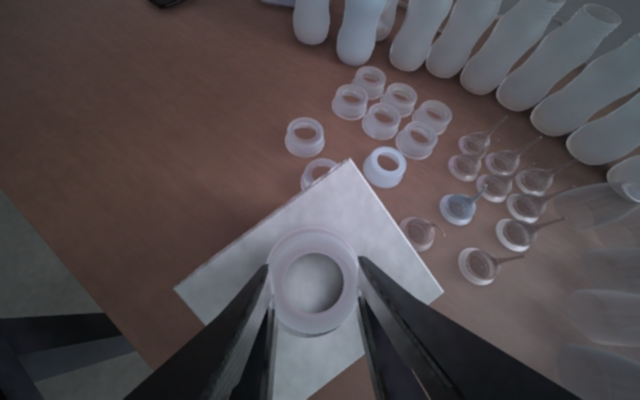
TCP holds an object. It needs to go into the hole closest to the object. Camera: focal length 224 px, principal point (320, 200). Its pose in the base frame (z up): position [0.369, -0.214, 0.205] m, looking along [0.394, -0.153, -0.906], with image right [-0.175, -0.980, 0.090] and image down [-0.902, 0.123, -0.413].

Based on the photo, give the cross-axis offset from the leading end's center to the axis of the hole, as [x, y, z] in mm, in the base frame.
[-10.9, 2.3, -5.9]
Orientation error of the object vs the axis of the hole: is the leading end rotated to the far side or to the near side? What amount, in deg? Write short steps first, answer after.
If it were straight, the object would be seen about 22° from end-on
It's seen about 13° from end-on
Its back end leans 22 - 13 = 9° to the near side, so its leading end points to the far side
Answer: 9° to the far side
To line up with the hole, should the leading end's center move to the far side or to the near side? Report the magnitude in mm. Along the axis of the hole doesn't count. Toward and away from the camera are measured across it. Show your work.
Leading end at (312, 272), hole at (310, 293)
Gap along the axis ≈ 4.9 mm
Pushed straight in, it lands at (312, 268)
Its miss has a component of 24.1 px to the near side
Scale that way ≈ 1.95 px/mm
Offset = 24.1 / 1.95 = 12.4 mm
Answer: 12.4 mm to the far side
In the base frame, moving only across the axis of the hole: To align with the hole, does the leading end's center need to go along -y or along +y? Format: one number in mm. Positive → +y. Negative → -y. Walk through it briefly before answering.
Move right ≈ -2.3 mm, along [-0.03, -1.00, 0.06]
Move to the far side ≈ 12.4 mm, along [-0.88, 0.00, -0.47]
y: -2.3 × -1.0 + 12.4 × 0.0 = 2.3 mm
Answer: 2.3
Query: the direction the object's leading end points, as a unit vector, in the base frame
[0.33, -0.08, -0.94]
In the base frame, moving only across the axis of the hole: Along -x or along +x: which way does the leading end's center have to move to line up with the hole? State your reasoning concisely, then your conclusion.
Move right ≈ -2.3 mm, along [-0.03, -1.00, 0.06]
Move to the far side ≈ 12.4 mm, along [-0.88, 0.00, -0.47]
x: -2.3 × -0.03 + 12.4 × -0.88 = -10.8 mm
Answer: -x
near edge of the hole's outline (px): (305, 247)
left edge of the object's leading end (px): (265, 279)
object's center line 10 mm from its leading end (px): (313, 278)
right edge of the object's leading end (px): (358, 265)
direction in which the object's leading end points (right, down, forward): [-0.06, 0.08, 0.99]
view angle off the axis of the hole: 27°
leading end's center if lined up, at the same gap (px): (311, 298)
